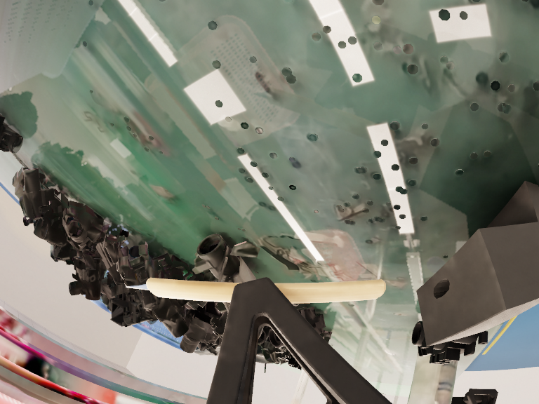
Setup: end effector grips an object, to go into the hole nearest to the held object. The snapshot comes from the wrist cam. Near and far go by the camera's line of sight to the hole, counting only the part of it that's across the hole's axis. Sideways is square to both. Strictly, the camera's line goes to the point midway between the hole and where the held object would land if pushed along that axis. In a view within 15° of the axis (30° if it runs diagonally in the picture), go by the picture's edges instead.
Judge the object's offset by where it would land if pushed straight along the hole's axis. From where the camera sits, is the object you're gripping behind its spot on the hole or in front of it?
Behind
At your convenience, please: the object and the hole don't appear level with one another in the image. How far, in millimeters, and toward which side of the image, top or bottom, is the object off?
Toward the top, 3.3 mm
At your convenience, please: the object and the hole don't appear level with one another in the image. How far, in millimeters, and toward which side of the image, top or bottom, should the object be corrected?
Toward the bottom, 3.3 mm
